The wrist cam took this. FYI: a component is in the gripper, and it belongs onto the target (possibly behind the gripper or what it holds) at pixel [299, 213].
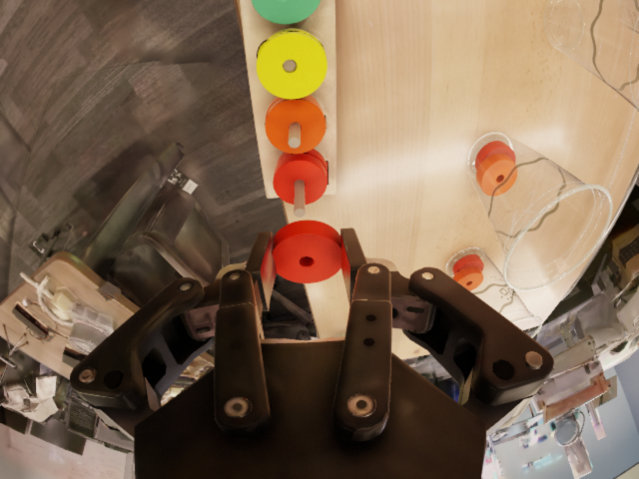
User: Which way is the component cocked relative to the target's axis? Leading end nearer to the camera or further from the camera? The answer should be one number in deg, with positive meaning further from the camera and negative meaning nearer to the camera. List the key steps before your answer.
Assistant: If it were straight, the component would be seen about 45° from end-on
It's seen about 45° from end-on
Its tail end leans 45 - 45 = 0°
Final answer: 0

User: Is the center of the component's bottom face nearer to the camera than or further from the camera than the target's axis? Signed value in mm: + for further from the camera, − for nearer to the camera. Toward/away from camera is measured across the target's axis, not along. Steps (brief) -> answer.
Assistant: Leading end at (307, 246), target at (299, 213)
Gap along the axis ≈ 29.6 mm
Pushed straight on, it lands at (305, 211)
Its miss has a component of 2.1 px nearer to the camera
Scale that way ≈ 1.32 px/mm
Offset = 2.1 / 1.32 = 1.6 mm
Final answer: -1.6

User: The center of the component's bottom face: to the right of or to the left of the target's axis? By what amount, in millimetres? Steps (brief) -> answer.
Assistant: Leading end at (307, 246), target at (299, 213)
Gap along the axis ≈ 29.6 mm
Pushed straight on, it lands at (305, 211)
Its miss has a component of 6.0 px to the right
Scale that way ≈ 1.69 px/mm
Offset = 6.0 / 1.69 = 3.6 mm
Final answer: 3.6 mm right
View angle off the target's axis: 39°
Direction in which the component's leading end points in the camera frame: [-0.05, -0.69, 0.72]
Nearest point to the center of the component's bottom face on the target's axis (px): (300, 248)
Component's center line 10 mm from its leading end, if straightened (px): (307, 260)
